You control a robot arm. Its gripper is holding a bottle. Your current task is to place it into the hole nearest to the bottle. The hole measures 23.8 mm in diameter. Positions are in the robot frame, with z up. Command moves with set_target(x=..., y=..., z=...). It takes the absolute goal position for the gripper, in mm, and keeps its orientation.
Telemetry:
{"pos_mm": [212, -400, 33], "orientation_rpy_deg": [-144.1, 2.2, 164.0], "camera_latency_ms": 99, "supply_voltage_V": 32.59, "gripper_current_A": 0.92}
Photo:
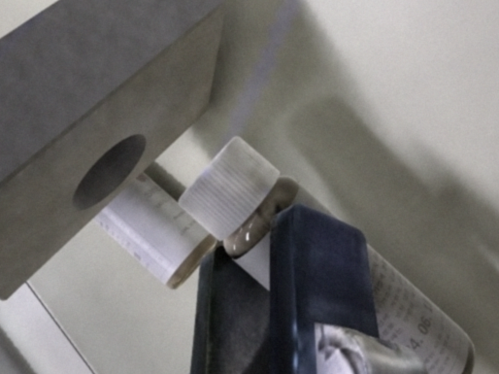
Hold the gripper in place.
set_target(x=212, y=-400, z=33)
